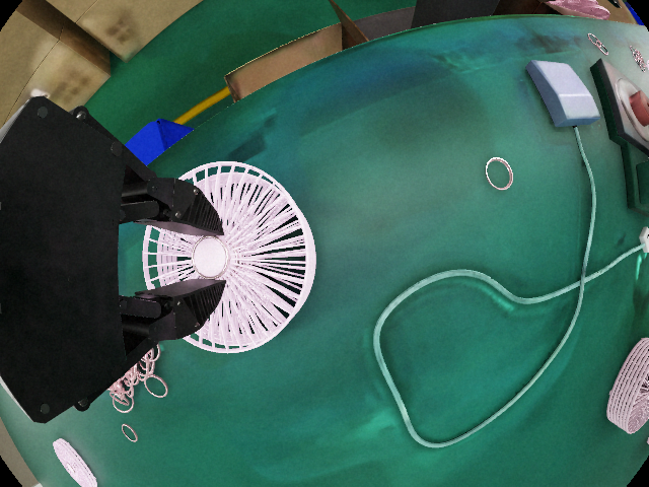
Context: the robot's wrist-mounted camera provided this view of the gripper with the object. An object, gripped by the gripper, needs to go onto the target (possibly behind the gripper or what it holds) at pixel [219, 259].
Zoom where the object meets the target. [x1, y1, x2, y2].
[90, 130, 350, 390]
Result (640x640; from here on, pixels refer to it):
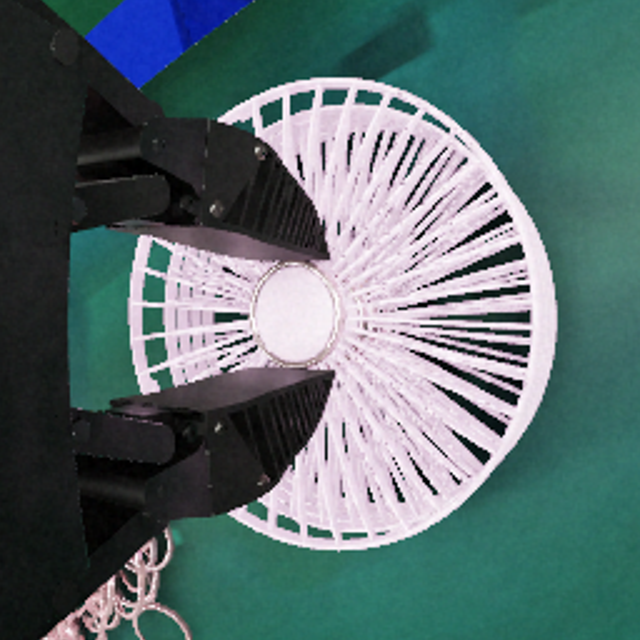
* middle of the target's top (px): (319, 320)
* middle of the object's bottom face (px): (312, 314)
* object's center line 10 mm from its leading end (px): (296, 314)
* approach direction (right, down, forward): [0.10, 0.03, 0.99]
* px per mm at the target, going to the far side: 2.7
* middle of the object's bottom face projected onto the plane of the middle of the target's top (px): (326, 313)
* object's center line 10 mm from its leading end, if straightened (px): (296, 314)
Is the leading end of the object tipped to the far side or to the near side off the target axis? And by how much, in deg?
0°
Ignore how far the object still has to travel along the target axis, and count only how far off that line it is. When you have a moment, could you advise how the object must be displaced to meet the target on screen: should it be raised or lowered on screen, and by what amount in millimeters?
Lowered, 2 mm
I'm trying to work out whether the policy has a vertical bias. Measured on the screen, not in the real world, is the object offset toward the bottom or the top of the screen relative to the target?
Top
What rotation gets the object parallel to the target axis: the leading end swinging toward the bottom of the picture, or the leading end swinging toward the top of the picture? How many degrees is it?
1° up
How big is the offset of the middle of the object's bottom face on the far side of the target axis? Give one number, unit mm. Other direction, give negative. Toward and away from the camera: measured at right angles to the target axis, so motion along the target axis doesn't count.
-3
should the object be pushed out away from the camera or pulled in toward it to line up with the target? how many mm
pushed out away from the camera, 3 mm
